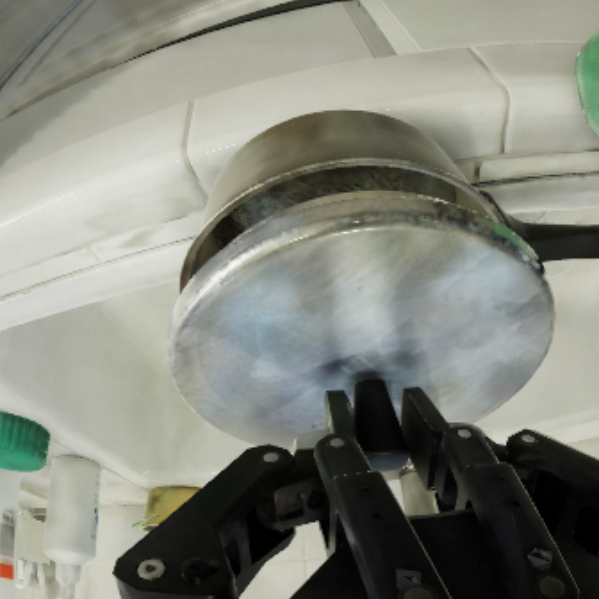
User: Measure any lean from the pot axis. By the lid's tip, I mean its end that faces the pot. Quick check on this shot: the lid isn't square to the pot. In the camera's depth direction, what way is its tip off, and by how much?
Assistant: Away from the camera, 5°
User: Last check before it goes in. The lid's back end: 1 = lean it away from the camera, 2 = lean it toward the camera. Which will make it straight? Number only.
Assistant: 1
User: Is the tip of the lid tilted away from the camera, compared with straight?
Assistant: Yes
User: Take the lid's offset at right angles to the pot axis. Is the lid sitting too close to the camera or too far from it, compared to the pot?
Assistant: Too close
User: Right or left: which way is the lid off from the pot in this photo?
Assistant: It's off to the right.
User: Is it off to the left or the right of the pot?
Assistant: right
